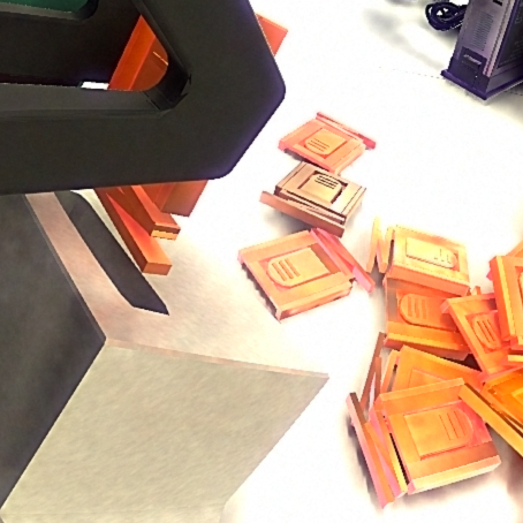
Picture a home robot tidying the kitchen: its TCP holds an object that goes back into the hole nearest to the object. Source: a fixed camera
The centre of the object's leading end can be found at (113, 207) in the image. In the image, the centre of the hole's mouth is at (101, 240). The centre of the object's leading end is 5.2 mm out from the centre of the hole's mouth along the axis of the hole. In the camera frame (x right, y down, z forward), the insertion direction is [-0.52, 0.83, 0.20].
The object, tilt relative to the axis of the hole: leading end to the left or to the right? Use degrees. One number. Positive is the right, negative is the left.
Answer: 5
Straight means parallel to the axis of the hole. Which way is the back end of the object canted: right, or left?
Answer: It's canted left.
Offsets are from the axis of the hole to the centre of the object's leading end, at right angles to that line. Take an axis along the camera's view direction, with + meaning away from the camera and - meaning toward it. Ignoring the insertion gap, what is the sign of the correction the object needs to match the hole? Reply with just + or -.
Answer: -
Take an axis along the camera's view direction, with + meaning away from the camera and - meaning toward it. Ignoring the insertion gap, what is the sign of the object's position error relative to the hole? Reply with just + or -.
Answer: +
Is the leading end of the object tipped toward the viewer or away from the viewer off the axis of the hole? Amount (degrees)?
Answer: away, 10°
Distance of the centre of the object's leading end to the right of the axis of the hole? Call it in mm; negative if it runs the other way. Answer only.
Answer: -0.9
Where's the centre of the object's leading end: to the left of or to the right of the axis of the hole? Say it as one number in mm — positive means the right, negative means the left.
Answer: -0.9
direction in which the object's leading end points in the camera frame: [-0.43, 0.82, 0.37]
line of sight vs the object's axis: 65°
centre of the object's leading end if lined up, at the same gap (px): (117, 213)
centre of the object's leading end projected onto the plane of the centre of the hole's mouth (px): (97, 235)
